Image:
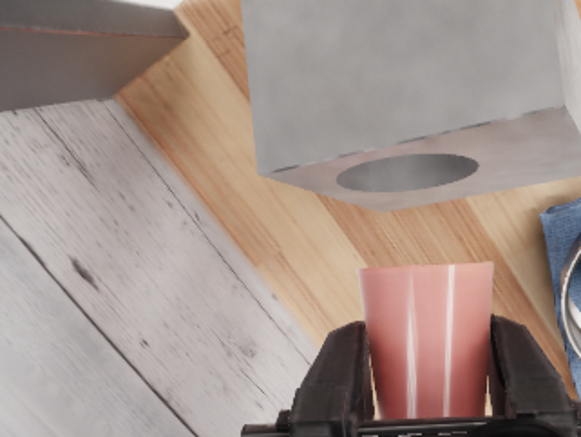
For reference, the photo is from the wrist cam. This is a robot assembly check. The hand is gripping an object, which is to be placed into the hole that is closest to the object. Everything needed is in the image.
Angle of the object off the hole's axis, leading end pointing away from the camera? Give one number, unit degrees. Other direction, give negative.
-5

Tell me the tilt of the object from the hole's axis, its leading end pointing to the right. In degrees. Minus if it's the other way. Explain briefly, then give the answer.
Leading end at (425, 265)
30 mm back along its center line: (429, 360)
If it were straight, that would be at (435, 360)
The difference has a component of 5.8 px to the left
At about 3.18 px/mm, that's 5.8 / 3.18 = 1.8 mm
Its rear end leans asin(1.8 / 30) = 3° that way, so its leading end points to the right
Answer: 3

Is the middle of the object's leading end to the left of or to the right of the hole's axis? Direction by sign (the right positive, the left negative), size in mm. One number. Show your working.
Leading end at (425, 265), hole at (407, 174)
Gap along the axis ≈ 29.7 mm
Pushed straight in, it lands at (415, 171)
Its miss has a component of 7.7 px to the right
Scale that way ≈ 3.14 px/mm
Offset = 7.7 / 3.14 = 2.5 mm
Answer: 2.5
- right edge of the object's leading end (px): (493, 261)
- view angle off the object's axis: 90 degrees
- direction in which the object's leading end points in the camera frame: [-0.05, -1.00, -0.05]
